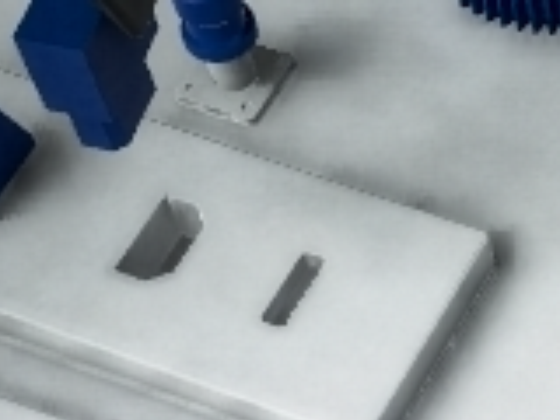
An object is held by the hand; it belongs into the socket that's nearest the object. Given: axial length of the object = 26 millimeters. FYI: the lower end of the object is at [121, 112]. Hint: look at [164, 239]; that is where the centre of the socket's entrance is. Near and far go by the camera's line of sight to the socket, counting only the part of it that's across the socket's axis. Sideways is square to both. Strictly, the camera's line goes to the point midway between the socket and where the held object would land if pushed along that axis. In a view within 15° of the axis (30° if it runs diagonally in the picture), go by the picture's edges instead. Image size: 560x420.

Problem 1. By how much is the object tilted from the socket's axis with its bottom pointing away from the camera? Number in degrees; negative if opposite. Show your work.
If it were straight, the object would be seen about 46° from end-on
It's seen about 45° from end-on
Its top leans 46 - 45 = 1° nearer to the camera, so its bottom points further from the camera
Answer: 1

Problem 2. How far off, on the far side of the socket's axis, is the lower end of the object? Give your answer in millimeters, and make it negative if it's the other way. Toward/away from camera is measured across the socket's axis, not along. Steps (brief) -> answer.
Bottom at [121, 112], socket at [164, 239]
Gap along the axis ≈ 29.7 mm
Pushed straight in, it lands at [169, 229]
Its miss has a component of 7.7 px further from the camera
Scale that way ≈ 4.28 px/mm
Offset = 7.7 / 4.28 = 1.8 mm
Answer: 1.8

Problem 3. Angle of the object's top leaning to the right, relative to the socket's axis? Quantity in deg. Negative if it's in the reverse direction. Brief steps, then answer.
Bottom at [121, 112]
20 mm back along its center line: [84, 24]
If it were straight, that would be at [84, 22]
The difference has a component of 0.7 px to the left
At about 6.29 px/mm, that's 0.7 / 6.29 = 0.1 mm
Its top leans asin(0.1 / 20) = 0° that way
Answer: 0

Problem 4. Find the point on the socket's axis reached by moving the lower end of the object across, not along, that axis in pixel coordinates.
[115, 122]
